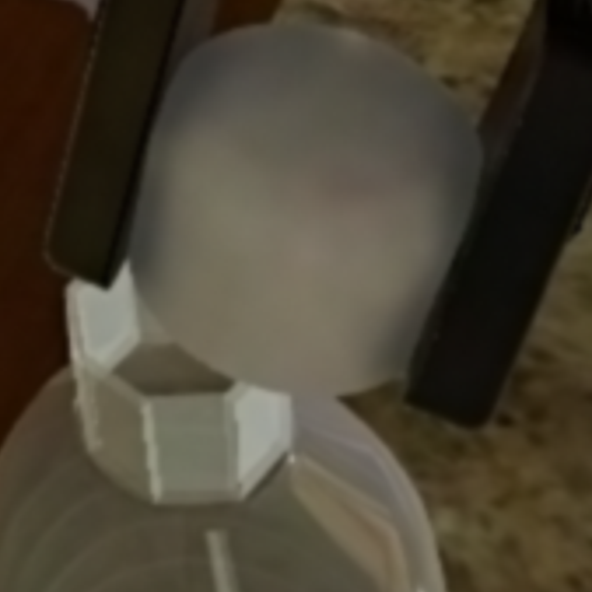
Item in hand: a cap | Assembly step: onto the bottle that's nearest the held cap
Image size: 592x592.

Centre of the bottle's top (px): (172, 315)
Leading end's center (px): (276, 266)
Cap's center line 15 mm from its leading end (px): (306, 167)
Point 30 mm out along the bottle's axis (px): (152, 116)
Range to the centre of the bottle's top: 14.8 cm
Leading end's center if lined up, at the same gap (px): (166, 258)
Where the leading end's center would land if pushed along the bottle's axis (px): (277, 325)

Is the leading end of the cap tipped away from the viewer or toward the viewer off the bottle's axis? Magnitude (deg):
1 deg away

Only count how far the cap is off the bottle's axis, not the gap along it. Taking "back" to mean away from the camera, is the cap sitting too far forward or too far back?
too far forward

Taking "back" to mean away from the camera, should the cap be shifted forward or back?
back

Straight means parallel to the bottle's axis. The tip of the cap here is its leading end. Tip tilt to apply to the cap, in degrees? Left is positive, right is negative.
-11°

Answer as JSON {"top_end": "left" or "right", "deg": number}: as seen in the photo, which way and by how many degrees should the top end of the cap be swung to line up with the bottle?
{"top_end": "left", "deg": 11}
